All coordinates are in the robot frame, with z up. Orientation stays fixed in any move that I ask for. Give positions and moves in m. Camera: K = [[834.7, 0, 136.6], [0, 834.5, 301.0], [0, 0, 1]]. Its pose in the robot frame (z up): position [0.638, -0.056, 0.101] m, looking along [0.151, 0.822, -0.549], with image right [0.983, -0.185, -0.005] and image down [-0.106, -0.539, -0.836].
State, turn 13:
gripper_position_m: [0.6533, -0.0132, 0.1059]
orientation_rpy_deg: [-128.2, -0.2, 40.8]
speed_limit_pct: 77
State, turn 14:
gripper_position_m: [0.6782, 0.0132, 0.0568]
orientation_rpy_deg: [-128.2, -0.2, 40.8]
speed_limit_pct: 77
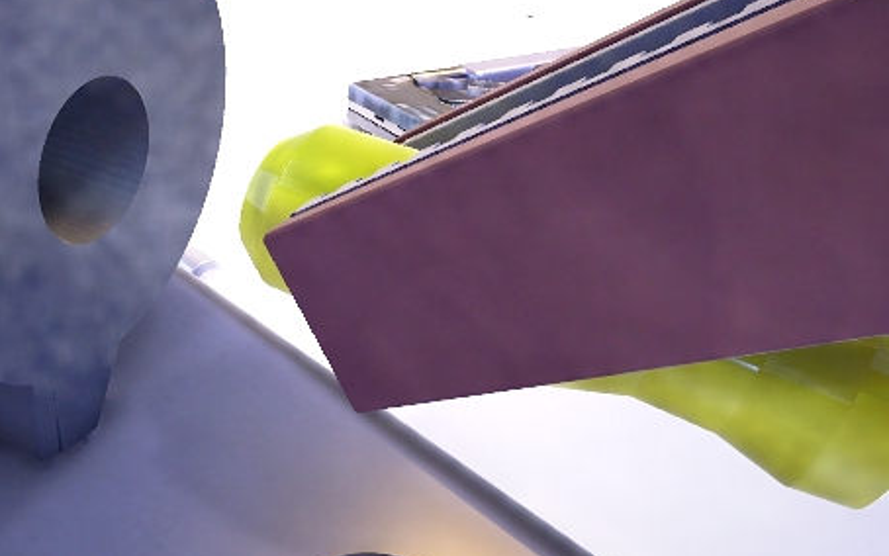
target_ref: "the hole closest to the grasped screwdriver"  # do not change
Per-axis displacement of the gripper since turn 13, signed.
[0.0249, 0.0264, -0.0491]

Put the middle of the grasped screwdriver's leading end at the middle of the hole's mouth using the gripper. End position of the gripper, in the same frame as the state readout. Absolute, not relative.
[0.6605, 0.0259, 0.0567]
